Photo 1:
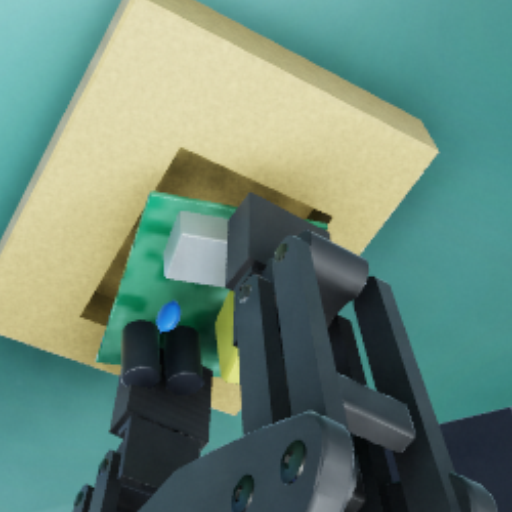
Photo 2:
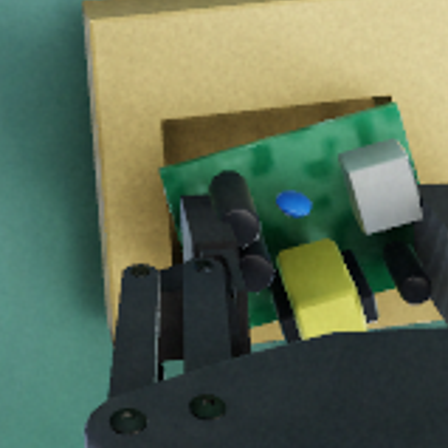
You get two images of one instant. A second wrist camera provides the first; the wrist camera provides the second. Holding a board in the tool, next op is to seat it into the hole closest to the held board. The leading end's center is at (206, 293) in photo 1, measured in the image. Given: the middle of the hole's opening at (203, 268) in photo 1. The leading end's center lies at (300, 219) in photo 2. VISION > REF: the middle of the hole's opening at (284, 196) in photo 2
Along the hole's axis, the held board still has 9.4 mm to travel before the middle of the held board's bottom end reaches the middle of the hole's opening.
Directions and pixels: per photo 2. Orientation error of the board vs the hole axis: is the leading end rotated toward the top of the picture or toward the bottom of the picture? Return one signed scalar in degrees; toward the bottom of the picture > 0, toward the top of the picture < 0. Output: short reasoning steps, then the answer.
Leading end at (300, 219)
10 mm back along its center line: (313, 251)
If it were straight, that would be at (318, 246)
The difference has a component of 5.2 px toward the bottom of the picture
At about 5.45 px/mm, that's 5.2 / 5.45 = 1.0 mm
Its rear end leans asin(1.0 / 10) = 6° that way, so its leading end points toward the top of the picture
Answer: -6
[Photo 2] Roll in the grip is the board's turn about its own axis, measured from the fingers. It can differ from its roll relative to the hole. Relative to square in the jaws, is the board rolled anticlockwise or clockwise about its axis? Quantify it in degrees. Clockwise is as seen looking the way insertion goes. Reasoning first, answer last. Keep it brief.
Across its leading end, its midline runs from (183, 252) to (419, 186)
Square in the fingers, that would run from (178, 225) to (423, 213)
So it's rolled about 13° anticlockwise
Answer: 13 degrees anticlockwise
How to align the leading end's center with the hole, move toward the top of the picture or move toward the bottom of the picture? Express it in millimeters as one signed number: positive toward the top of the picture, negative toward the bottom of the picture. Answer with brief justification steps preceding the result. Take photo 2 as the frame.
Leading end at (300, 219), hole at (284, 196)
Gap along the axis ≈ 9.4 mm
Pushed straight in, it lands at (286, 196)
Its miss has a component of 0.0 px toward the top of the picture
Scale that way ≈ 4.91 px/mm
Offset = 0.0 / 4.91 = 0.0 mm
Answer: 0.0
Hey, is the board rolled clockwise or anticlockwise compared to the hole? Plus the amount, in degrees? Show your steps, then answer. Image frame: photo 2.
Across its leading end, its midline runs from (183, 252) to (419, 186)
Matched to the hole, that would run from (179, 227) to (423, 211)
So it's rolled about 12° anticlockwise
Answer: 12 degrees anticlockwise
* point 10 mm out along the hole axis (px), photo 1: (205, 297)
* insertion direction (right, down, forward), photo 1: [-0.09, -0.53, 0.85]
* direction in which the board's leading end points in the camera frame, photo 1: [-0.12, -0.62, 0.78]
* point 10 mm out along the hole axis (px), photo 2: (299, 220)
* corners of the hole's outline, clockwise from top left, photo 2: (160, 119), (391, 94), (405, 272), (175, 300)
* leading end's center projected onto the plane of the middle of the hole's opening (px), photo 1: (204, 266)
